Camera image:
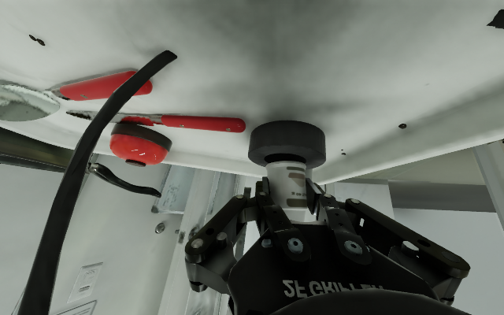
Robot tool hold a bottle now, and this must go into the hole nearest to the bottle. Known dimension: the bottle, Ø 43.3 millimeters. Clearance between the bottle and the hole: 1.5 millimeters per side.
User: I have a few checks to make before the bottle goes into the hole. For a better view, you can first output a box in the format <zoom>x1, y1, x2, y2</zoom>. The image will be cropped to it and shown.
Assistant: <zoom>250, 140, 350, 240</zoom>
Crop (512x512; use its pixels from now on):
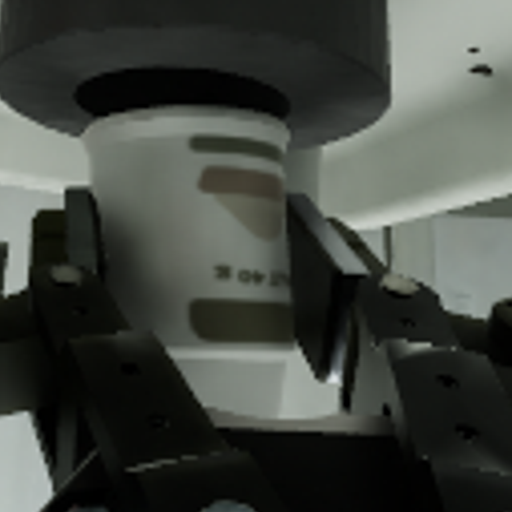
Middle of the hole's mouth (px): [178, 105]
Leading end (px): [182, 133]
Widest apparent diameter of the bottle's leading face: 206 px
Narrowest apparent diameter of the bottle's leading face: 50 px
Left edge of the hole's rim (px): [74, 99]
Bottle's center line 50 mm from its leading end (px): [192, 379]
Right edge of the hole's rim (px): [289, 111]
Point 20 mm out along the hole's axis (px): [173, 194]
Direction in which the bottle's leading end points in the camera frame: [0.03, -0.95, 0.30]
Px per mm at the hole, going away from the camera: 1.5
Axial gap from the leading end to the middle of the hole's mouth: 6 mm
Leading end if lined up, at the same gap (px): [177, 132]
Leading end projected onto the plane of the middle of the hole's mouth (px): [183, 105]
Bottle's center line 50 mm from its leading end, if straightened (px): [168, 377]

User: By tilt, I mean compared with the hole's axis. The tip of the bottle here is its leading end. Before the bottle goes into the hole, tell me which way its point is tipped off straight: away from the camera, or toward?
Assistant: Toward

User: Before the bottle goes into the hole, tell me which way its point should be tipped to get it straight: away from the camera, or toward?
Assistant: Away

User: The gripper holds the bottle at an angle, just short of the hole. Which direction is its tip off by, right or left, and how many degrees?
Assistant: Left, 5 degrees

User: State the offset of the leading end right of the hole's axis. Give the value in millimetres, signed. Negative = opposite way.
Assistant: 1
